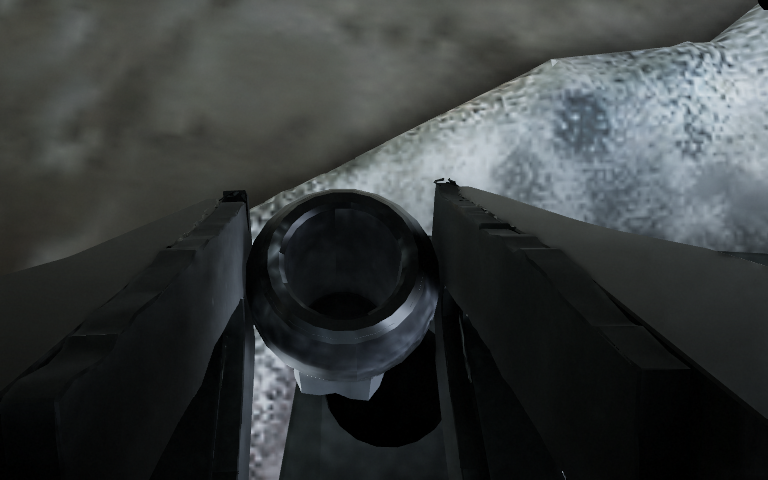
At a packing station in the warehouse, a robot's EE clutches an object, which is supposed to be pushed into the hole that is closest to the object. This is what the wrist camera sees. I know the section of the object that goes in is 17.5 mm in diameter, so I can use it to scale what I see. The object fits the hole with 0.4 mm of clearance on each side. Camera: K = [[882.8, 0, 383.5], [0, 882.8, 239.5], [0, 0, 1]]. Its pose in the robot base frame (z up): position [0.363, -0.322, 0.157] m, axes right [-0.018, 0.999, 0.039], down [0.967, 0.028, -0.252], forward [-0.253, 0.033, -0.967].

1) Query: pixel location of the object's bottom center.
(342, 342)
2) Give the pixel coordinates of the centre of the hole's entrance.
(388, 379)
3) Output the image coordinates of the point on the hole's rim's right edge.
(454, 380)
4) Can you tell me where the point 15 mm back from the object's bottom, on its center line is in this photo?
(342, 303)
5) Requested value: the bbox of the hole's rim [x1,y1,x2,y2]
[323, 315, 454, 446]
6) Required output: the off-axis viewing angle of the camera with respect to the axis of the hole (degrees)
6.1
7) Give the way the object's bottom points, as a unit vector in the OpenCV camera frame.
[-0.05, 0.42, 0.91]
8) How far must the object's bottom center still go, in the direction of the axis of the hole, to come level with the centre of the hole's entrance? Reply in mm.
Hard to tell when looking along the axis: about 0 to 10 mm. A look from the side would settle it.
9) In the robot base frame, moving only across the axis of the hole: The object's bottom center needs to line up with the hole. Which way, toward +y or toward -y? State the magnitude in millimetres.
7 mm +y
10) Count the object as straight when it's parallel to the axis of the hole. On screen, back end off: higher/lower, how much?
Higher, 10.1°
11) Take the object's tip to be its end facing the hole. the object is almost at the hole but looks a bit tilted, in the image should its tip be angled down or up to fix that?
its tip should be angled up.
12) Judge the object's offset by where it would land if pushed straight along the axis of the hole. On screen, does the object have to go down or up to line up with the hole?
Down
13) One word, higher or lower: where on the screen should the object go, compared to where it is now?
lower
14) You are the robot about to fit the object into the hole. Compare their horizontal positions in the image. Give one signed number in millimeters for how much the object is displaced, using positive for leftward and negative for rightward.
+7 mm
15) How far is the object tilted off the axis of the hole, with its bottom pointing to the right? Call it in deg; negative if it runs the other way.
-0.5
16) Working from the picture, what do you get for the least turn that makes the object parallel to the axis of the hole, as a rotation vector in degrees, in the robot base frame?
[0, 10, 0]
